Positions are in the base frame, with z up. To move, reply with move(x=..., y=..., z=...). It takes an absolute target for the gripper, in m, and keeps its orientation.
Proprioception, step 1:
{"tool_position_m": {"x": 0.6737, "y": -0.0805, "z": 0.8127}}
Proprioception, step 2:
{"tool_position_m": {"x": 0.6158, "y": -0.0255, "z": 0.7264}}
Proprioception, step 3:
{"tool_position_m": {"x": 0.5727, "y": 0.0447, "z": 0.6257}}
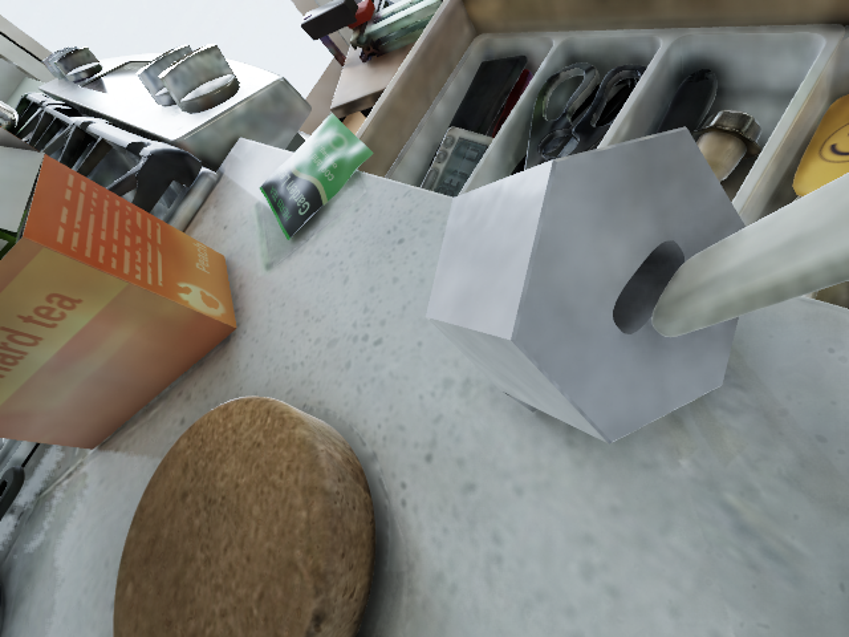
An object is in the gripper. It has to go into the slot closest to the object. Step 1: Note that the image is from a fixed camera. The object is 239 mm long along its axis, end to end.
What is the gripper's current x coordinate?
0.5727 m
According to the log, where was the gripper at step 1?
{"x": 0.6737, "y": -0.0805, "z": 0.8127}
